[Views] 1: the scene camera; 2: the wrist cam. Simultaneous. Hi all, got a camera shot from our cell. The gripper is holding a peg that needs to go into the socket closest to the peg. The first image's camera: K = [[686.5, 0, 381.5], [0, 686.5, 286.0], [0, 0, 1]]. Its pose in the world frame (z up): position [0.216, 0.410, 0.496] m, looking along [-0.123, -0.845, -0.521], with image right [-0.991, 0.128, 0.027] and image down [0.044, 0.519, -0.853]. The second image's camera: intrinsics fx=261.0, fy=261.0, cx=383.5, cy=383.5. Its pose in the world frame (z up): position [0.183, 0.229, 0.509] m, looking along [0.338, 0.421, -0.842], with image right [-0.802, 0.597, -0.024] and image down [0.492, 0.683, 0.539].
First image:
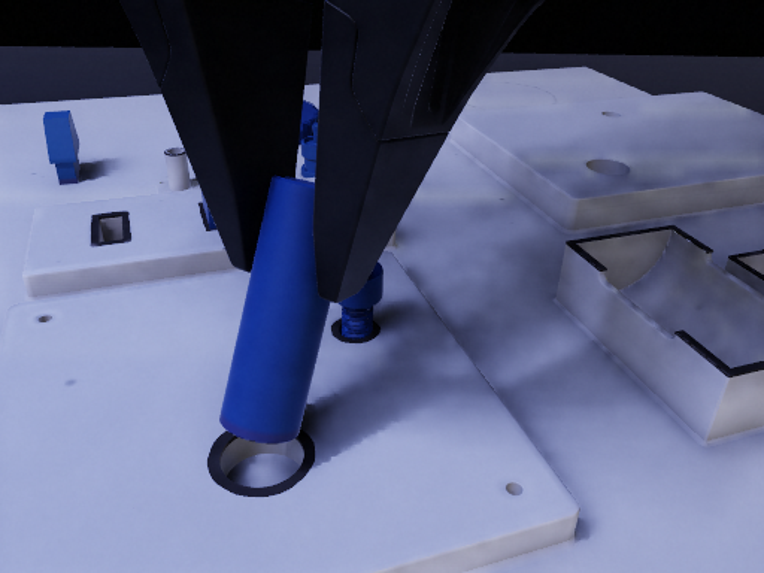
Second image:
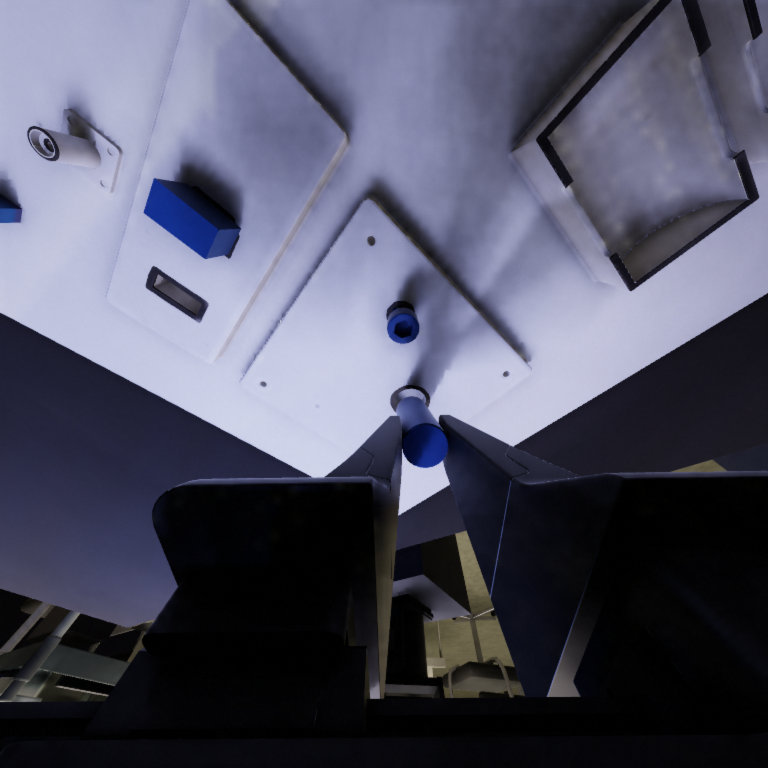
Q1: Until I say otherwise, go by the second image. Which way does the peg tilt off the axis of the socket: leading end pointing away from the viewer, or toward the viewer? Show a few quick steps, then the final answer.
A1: Leading end at [411, 411]
30 mm back along its center line: [418, 428]
If it were straight, that would be at [415, 454]
The difference has a component of 21.2 px toward the viewer
At about 1.71 px/mm, that's 21.2 / 1.71 = 12.4 mm
Its rear end leans asin(12.4 / 30) = 24° that way, so its leading end points away from the viewer
=> Away
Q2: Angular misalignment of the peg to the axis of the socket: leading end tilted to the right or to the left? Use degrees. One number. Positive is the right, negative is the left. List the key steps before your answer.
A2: Leading end at [411, 411]
30 mm back along its center line: [418, 428]
If it were straight, that would be at [415, 454]
The difference has a component of 4.8 px to the right
At about 2.38 px/mm, that's 4.8 / 2.38 = 2.0 mm
Its rear end leans asin(2.0 / 30) = 4° that way, so its leading end points to the left
=> -4
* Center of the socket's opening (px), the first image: [262, 455]
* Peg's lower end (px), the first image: [259, 427]
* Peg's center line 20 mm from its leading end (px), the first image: [280, 332]
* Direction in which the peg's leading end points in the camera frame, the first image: [-0.24, 0.96, 0.16]
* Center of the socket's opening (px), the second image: [410, 401]
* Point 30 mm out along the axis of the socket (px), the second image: [414, 440]
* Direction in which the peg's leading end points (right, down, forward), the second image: [0.01, -0.14, 0.99]
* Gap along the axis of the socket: 8.0 mm
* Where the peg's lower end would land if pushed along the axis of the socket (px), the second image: [410, 401]
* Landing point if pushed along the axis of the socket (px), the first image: [261, 456]
